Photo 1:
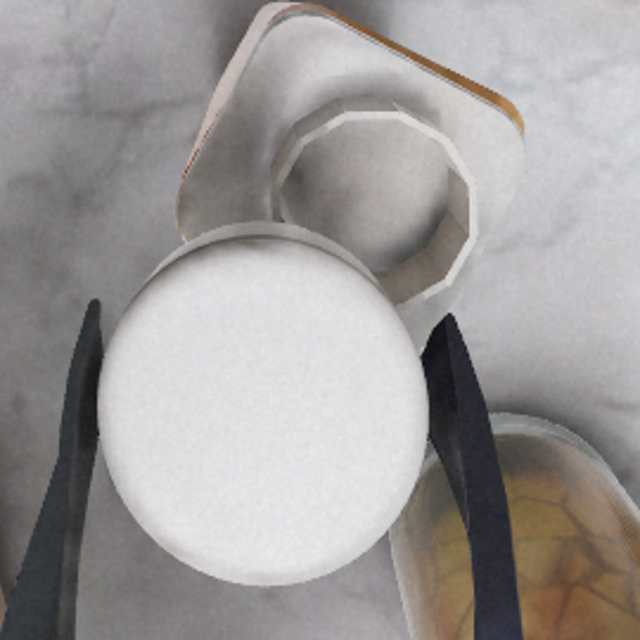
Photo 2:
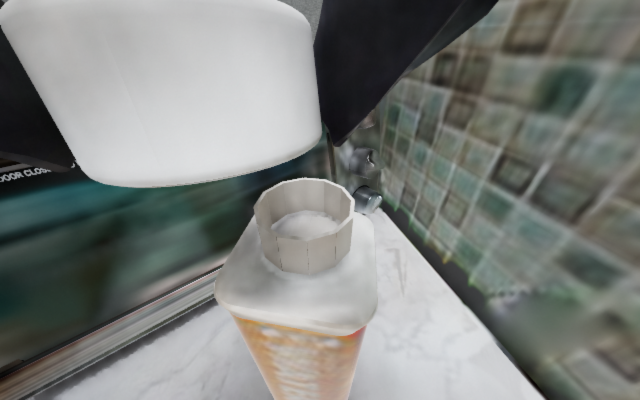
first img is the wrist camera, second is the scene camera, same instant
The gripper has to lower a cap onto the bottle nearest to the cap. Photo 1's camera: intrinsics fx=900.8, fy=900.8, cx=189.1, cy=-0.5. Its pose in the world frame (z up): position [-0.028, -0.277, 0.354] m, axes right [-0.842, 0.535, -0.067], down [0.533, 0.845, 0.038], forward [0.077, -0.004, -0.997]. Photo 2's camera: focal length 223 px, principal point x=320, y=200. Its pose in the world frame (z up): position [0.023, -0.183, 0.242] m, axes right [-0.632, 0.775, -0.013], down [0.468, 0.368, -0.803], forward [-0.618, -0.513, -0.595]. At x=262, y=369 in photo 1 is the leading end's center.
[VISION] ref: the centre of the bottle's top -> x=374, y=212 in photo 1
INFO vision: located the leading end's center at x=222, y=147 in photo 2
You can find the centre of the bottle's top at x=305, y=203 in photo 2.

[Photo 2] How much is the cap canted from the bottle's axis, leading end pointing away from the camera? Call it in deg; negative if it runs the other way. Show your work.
If it were straight, the cap would be seen about 69° from end-on
It's seen about 78° from end-on
Its rear end leans 78 - 69 = 9° away from the camera, so its leading end points toward the camera
=> -9

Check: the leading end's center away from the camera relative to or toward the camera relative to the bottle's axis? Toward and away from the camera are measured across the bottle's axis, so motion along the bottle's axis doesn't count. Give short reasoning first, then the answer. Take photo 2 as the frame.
Photo 2: leading end at x=222, y=147, bottle at x=305, y=203
Photo 1: leading end at x=262, y=369, bottle at x=374, y=212
Let g be the gap along the axis, d the offset away from photo 2's camera, and s the offset to the right in photo 2
s ≈ -19.0 mm
In photo 2 it looks 13.0 mm out along the axis: 0.79 g + 0.6 d + 0.09 s = 13.0
In photo 1 it looks 13.0 mm out along the axis: 0.29 g - 0.82 d + 0.5 s = 13.0
Solving: g = 31.1 mm, d = -16.4 mm
=> toward
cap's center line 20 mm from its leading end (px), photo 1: x=263, y=415
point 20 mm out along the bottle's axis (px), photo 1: x=392, y=248
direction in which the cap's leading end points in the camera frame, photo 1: [0.07, 0.12, 0.99]
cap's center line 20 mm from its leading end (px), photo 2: x=190, y=29
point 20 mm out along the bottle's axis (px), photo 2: x=301, y=153
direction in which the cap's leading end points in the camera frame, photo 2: [0.07, 0.88, 0.47]
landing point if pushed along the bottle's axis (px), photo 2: x=251, y=246
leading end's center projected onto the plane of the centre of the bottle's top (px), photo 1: x=260, y=292

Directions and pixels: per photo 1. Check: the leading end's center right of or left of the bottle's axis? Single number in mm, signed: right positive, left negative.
-23.1
